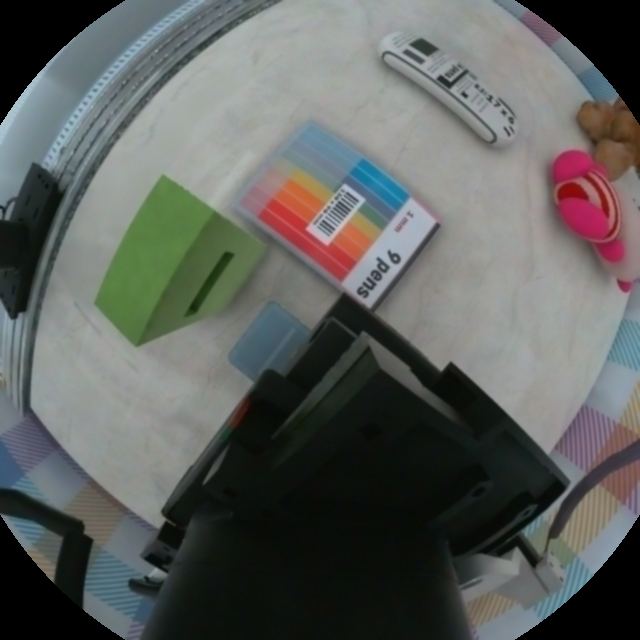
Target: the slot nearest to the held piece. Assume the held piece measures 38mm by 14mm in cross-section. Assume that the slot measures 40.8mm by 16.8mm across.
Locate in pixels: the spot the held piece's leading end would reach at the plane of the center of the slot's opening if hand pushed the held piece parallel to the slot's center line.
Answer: (203, 292)

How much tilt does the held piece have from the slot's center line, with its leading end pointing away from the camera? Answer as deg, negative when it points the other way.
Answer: 6

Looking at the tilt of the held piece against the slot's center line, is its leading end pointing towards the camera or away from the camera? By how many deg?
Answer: Away, 6 deg

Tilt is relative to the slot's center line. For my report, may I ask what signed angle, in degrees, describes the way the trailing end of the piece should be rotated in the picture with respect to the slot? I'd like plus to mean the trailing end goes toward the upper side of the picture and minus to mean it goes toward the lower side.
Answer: +2°

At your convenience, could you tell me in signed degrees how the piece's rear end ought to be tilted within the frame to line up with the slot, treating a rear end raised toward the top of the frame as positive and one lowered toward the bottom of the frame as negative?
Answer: +2°

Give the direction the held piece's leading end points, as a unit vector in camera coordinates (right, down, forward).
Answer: [-0.79, -0.62, -0.01]

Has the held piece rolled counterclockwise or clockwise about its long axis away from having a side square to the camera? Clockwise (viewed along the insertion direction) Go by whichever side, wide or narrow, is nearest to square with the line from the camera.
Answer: Counterclockwise

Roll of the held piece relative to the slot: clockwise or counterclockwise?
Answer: Clockwise

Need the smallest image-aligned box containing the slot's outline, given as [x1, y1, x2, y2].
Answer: [182, 250, 235, 318]

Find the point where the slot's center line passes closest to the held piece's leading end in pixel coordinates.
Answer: (255, 321)

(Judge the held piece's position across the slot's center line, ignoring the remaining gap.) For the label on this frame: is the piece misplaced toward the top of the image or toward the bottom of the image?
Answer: Bottom

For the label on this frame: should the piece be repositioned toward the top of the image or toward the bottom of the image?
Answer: Top

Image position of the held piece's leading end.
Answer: (249, 328)

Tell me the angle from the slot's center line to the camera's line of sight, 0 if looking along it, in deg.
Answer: 73 deg

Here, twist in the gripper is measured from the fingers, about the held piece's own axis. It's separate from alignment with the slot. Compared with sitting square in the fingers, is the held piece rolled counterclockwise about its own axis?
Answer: No

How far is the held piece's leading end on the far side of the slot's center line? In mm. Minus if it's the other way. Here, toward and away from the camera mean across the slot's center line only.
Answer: -0.4

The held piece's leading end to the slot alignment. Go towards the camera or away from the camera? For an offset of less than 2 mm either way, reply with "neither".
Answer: neither

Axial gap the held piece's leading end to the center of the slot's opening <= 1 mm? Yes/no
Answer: No

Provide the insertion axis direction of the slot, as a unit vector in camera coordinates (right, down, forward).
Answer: [-0.79, -0.60, -0.12]

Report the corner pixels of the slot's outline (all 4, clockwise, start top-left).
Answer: (225, 250), (235, 253), (196, 313), (182, 318)
